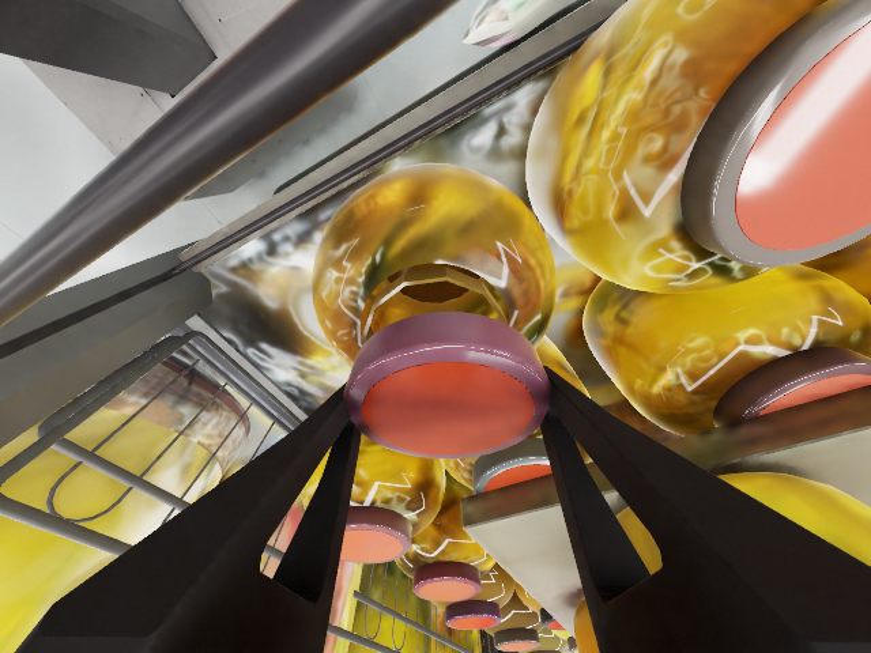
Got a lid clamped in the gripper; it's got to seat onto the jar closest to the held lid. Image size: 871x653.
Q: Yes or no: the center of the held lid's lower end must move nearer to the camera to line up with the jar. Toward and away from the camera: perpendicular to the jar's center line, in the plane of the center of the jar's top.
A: Yes

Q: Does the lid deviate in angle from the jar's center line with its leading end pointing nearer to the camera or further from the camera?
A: Nearer

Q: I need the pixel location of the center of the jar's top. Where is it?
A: (436, 345)

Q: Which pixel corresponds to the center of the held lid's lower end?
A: (446, 383)

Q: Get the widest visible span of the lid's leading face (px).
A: 188

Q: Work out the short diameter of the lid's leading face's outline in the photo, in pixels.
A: 117

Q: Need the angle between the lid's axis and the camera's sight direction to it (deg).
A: 53

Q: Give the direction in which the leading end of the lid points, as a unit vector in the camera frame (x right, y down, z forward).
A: [0.00, -0.66, 0.75]

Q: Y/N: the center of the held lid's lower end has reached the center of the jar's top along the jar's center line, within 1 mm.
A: No

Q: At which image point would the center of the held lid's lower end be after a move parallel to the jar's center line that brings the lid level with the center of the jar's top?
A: (445, 358)
